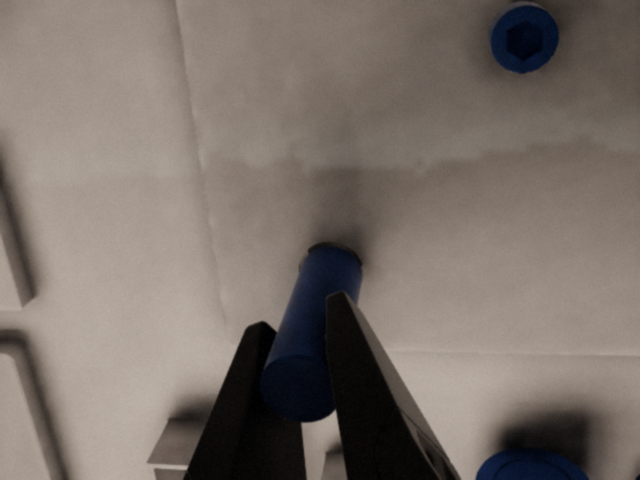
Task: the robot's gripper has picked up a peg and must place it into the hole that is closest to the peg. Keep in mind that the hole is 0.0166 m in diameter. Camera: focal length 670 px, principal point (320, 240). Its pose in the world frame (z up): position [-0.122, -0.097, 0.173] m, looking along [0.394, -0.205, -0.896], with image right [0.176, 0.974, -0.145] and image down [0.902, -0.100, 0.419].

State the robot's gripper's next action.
It's lined up and straight, so push it straight in.
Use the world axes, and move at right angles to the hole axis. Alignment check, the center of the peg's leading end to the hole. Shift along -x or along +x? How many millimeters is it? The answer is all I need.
0.0 mm
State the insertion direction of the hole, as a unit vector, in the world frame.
[0.00, 0.00, -1.00]
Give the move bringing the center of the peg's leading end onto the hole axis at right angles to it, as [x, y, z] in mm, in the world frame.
[0.0, -0.3, 0.0]
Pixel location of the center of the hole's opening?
(331, 271)
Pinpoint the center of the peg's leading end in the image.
(331, 273)
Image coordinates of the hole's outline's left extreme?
(299, 262)
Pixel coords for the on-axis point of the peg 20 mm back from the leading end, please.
(320, 313)
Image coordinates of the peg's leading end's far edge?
(324, 299)
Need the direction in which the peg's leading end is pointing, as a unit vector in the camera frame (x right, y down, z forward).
[0.14, -0.41, 0.90]
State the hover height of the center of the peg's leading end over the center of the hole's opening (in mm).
1.2
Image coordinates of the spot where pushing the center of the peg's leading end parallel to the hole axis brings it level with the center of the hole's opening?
(332, 271)
